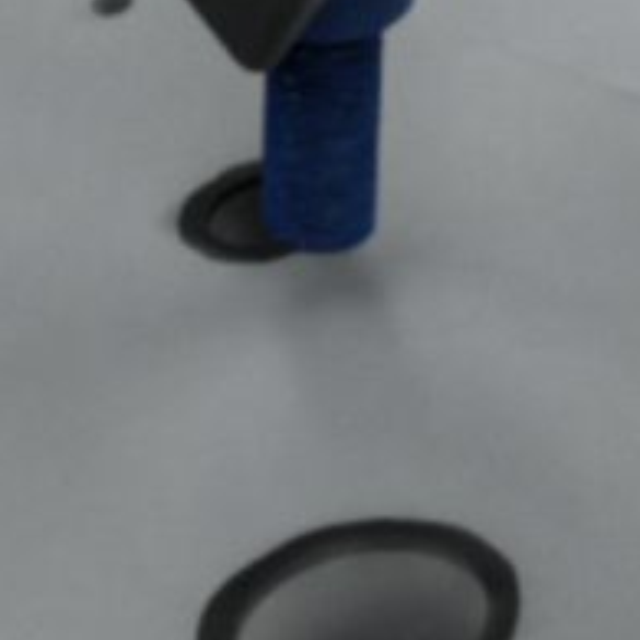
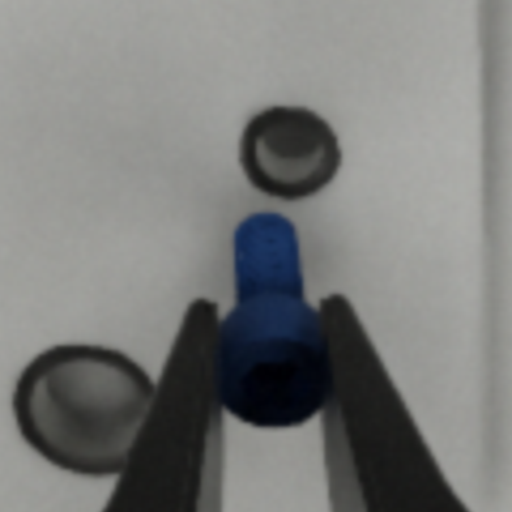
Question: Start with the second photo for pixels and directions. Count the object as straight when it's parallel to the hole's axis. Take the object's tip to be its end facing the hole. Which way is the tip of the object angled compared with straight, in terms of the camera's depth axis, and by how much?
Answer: Toward the camera, 8°
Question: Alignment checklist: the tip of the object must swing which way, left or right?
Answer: right
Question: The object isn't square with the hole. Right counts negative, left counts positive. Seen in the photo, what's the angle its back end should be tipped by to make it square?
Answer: 6°
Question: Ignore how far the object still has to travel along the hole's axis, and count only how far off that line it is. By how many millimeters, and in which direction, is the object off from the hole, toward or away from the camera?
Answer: 10.0 mm away from the camera
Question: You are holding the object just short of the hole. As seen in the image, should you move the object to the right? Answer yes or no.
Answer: Yes
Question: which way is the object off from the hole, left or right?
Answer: left
